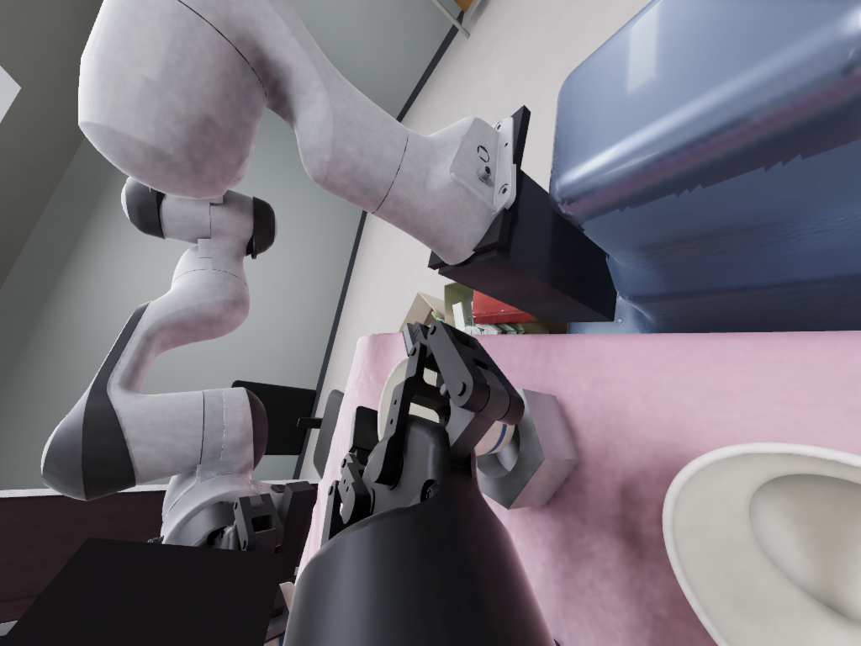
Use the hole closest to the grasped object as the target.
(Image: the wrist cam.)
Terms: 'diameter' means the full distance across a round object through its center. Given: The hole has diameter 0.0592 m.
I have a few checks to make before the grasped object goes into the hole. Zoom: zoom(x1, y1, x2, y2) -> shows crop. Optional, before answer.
zoom(350, 340, 560, 550)
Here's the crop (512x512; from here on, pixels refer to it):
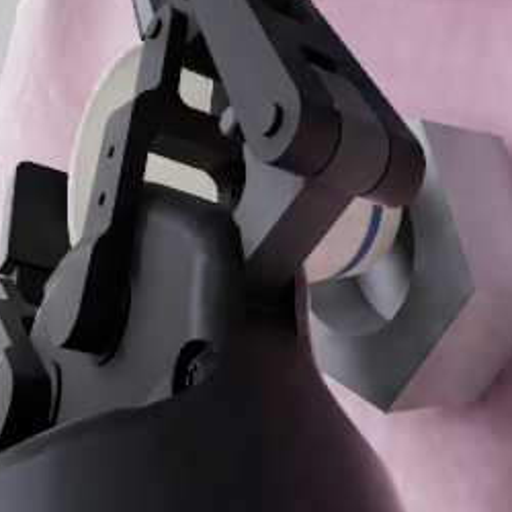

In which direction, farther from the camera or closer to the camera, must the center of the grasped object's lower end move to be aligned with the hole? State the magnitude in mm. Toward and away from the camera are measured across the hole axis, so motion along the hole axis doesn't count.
3.9 mm farther

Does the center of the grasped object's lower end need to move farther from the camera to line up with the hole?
yes

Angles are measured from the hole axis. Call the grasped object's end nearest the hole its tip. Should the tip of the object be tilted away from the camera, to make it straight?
No

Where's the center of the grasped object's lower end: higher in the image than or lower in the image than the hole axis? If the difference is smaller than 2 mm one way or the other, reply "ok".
higher

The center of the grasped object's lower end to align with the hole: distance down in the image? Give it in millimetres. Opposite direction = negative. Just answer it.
14.0

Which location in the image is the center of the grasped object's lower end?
[338, 192]

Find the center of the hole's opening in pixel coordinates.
[343, 236]

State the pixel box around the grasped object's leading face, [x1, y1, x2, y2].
[283, 115, 403, 276]

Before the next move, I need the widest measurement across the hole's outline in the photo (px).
189

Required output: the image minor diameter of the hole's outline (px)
128

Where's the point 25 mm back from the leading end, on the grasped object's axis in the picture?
[287, 185]

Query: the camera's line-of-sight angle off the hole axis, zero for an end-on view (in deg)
43

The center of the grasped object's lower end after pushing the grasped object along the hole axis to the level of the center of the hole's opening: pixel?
[351, 193]

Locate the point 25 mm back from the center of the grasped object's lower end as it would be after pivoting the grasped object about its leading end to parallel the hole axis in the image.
[283, 186]
